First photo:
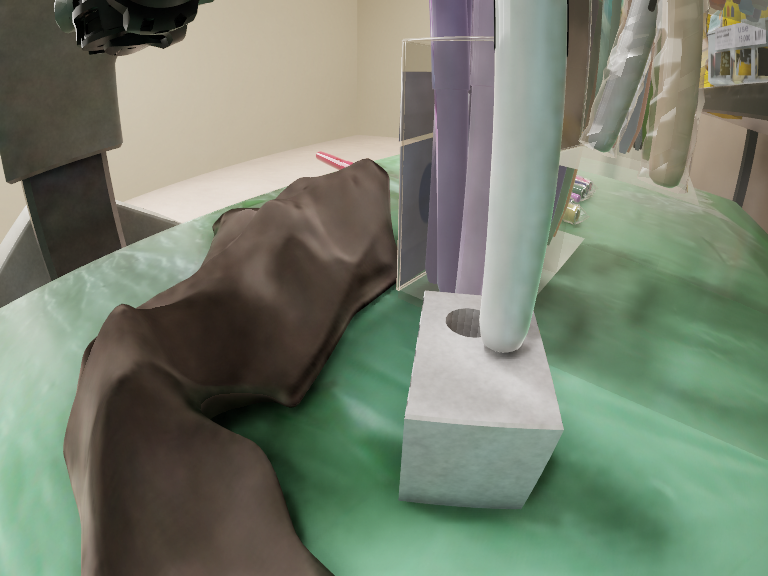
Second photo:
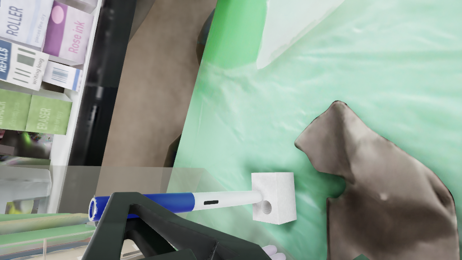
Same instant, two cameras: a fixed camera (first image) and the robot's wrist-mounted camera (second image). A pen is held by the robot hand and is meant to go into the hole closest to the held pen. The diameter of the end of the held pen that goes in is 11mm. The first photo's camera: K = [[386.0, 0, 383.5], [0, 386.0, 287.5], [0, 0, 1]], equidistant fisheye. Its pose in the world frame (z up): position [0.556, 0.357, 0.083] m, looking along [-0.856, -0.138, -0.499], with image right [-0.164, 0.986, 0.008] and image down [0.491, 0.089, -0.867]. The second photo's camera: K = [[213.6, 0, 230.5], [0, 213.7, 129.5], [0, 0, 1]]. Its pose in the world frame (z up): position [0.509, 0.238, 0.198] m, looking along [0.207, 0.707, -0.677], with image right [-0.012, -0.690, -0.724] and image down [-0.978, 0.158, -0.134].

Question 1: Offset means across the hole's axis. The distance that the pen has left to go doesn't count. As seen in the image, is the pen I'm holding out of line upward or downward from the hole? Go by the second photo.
upward
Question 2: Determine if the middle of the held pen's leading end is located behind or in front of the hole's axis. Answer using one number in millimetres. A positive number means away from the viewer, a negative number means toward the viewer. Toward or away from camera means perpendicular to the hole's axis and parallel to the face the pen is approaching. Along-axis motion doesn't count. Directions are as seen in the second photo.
4.4
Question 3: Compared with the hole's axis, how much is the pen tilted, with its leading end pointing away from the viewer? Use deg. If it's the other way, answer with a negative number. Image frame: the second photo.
2.4
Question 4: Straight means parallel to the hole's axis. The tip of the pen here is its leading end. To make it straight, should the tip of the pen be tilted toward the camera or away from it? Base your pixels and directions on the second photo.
The tip should be tilted 2.4° toward the camera.
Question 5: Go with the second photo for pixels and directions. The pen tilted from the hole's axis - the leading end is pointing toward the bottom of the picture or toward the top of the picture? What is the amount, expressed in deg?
1.4 degrees down
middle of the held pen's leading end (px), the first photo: [500, 343]
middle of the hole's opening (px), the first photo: [470, 322]
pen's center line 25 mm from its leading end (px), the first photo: [517, 237]
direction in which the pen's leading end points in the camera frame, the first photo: [0.03, 0.85, 0.52]
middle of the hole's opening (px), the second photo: [266, 207]
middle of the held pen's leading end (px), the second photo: [259, 196]
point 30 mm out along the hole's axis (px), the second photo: [244, 211]
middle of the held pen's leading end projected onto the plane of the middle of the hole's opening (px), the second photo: [260, 196]
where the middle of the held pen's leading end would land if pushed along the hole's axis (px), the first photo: [499, 348]
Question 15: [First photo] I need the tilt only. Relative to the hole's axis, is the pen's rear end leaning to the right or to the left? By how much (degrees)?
1.8 degrees left
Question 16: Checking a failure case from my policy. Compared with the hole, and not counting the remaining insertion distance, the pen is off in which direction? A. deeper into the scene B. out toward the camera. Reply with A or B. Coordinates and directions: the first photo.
B
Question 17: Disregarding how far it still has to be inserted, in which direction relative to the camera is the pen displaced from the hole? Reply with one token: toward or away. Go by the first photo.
toward
